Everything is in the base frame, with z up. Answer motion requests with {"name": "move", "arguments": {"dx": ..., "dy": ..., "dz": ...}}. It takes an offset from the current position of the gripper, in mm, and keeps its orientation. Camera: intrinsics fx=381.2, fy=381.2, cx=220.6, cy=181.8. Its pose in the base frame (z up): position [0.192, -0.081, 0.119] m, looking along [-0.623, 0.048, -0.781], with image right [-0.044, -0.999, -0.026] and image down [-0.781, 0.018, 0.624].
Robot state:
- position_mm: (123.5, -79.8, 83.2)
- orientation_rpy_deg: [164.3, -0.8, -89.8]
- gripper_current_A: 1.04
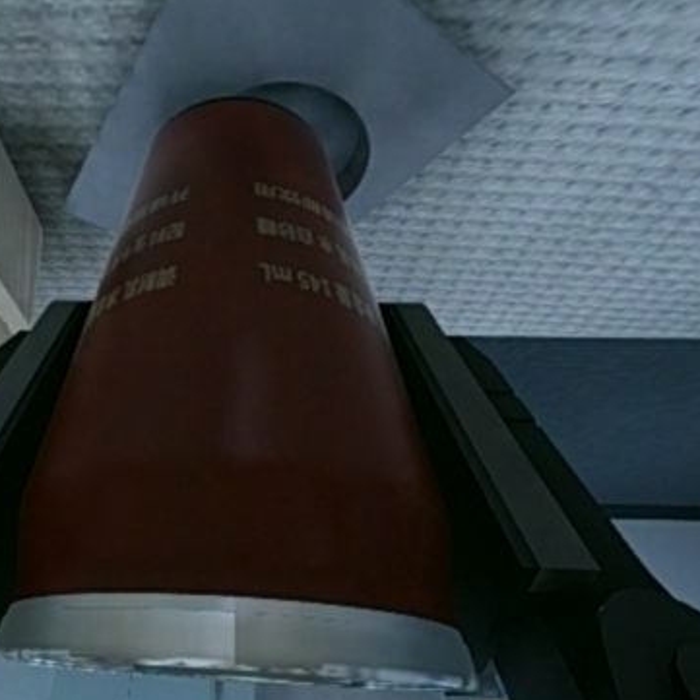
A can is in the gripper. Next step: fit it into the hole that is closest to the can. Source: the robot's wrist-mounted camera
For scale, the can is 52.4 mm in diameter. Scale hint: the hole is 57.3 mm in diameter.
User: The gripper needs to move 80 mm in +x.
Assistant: {"name": "move", "arguments": {"dx": 80.0, "dy": 0.0, "dz": 0.0}}

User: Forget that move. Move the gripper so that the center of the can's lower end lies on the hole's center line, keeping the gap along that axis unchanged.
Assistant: {"name": "move", "arguments": {"dx": -5.2, "dy": -13.7, "dz": 0.0}}
